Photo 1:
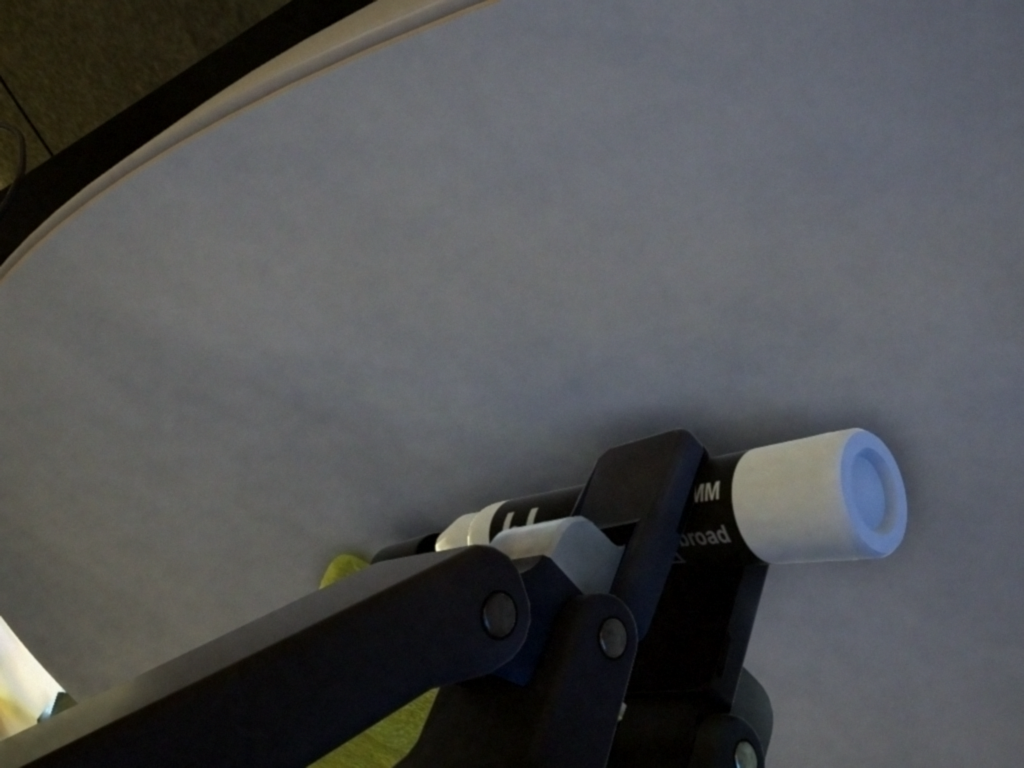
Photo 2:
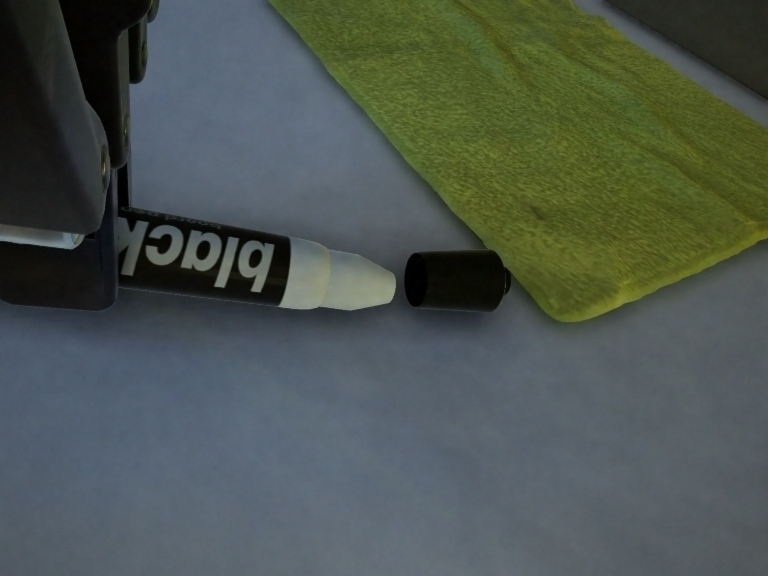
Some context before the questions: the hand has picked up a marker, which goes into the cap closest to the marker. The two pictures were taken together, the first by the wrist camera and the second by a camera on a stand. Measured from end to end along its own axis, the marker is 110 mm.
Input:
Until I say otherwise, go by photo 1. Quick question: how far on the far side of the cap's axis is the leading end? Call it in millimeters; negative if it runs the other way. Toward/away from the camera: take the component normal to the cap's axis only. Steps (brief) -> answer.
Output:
Photo 1: leading end at [449, 547], cap at [439, 561]
Photo 2: leading end at [389, 287], cap at [416, 279]
Let g be the gap along the axis, d the offset away from photo 1's camera, and s the offset downward in photo 1
s ≈ -2.5 mm
In photo 1 it looks 3.3 mm out along the axis: 0.54 g + 0.84 d + 0.01 s = 3.3
In photo 2 it looks 6.9 mm out along the axis: 0.9 g + 0.42 d + 0.06 s = 6.9
Solving: g = 8.6 mm, d = -1.5 mm
Answer: -1.5
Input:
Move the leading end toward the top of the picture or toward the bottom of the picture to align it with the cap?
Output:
Down
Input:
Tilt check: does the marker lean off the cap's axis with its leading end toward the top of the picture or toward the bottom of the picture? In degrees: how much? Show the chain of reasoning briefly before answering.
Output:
Leading end at [449, 547]
50 mm back along its center line: [587, 529]
If it were straight, that would be at [580, 496]
The difference has a component of 33.5 px toward the bottom of the picture
At about 5.09 px/mm, that's 33.5 / 5.09 = 6.6 mm
Its back end leans asin(6.6 / 50) = 8° that way, so its leading end points toward the top of the picture
Answer: 8° up
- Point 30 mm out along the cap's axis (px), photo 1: [507, 536]
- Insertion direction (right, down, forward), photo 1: [-0.58, 0.36, 0.73]
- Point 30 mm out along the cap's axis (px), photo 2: [307, 278]
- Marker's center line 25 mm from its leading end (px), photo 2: [296, 273]
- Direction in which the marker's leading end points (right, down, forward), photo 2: [0.92, 0.14, 0.37]
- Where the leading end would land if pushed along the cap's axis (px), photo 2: [419, 288]
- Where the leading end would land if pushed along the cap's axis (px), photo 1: [431, 554]
